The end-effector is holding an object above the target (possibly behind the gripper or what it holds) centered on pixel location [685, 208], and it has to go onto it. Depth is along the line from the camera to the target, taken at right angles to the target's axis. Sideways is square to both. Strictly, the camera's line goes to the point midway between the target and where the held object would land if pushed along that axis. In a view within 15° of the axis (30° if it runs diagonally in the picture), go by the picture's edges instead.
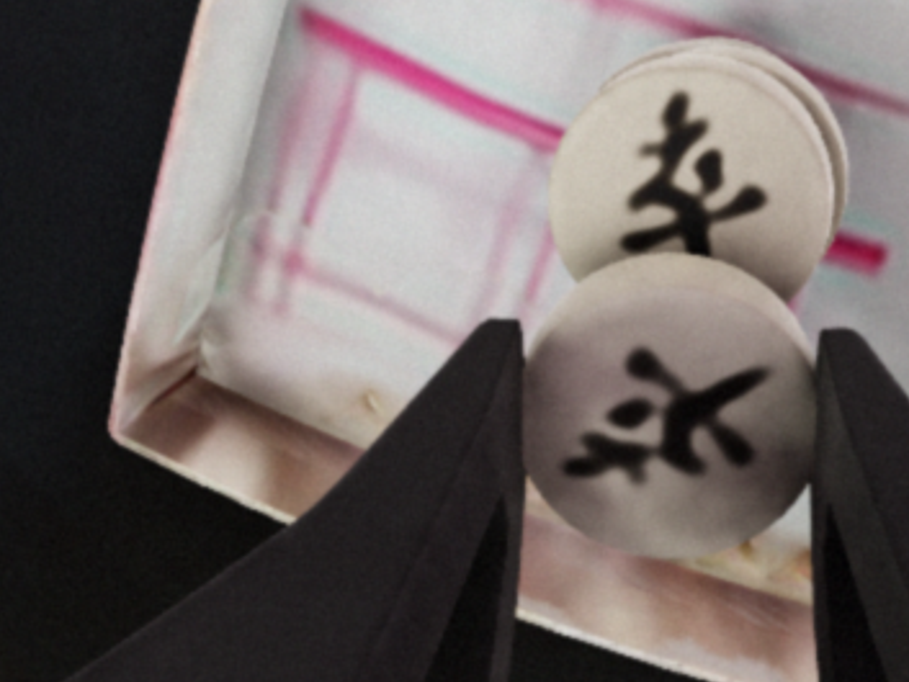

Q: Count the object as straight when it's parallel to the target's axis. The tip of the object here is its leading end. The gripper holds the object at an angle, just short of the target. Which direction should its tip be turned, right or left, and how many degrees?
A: Right, 6.1 degrees
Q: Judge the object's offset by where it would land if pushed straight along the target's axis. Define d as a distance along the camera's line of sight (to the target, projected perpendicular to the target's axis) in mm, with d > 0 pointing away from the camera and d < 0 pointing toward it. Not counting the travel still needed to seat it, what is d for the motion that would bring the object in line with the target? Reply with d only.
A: -15.5
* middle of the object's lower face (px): (671, 384)
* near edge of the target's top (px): (738, 76)
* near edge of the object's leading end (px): (722, 258)
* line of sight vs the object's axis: 22.6 deg
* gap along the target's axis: 3.0 mm
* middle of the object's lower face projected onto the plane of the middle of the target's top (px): (675, 373)
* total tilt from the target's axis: 6.3 deg
